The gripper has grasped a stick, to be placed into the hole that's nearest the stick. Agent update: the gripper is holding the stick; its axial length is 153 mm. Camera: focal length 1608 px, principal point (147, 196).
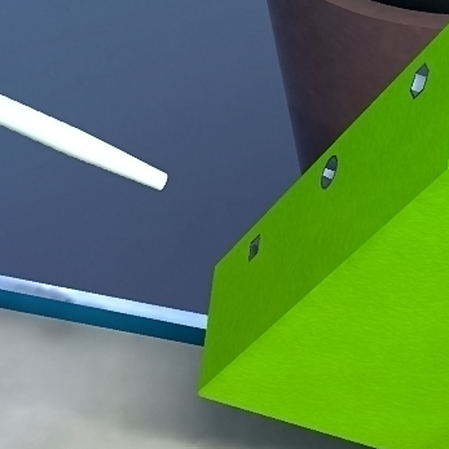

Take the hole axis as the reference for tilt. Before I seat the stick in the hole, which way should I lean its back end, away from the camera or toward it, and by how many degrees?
Away from the camera, by 4 degrees.
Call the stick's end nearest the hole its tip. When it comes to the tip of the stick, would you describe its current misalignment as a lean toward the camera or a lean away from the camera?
Away
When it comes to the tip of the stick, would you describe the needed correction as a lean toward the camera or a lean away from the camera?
Toward
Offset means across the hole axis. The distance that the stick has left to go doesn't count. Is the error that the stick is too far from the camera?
Yes
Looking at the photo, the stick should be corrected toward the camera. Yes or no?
Yes
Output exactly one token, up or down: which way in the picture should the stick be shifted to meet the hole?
up
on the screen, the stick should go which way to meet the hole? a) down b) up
b
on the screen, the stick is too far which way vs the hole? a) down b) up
a
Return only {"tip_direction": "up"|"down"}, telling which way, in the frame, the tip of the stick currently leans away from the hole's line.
{"tip_direction": "down"}
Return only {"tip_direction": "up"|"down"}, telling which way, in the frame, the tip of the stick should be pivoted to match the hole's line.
{"tip_direction": "up"}
